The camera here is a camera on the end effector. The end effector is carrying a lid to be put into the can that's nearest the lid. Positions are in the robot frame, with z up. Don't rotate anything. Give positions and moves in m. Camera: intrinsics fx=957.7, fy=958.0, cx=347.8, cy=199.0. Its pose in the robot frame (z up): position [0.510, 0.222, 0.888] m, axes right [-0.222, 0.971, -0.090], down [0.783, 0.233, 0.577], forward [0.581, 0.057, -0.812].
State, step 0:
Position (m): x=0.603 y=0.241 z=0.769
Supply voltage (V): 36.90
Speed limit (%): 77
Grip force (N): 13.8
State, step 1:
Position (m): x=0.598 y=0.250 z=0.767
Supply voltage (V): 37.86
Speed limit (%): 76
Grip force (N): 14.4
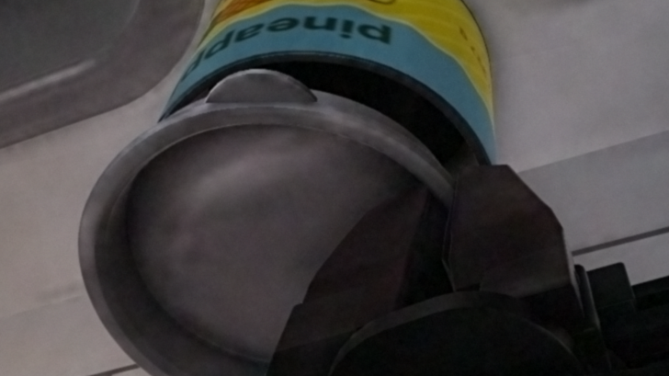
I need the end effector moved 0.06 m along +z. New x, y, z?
x=0.598 y=0.250 z=0.827

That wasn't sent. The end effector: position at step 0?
x=0.603 y=0.241 z=0.769

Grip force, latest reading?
14.4 N
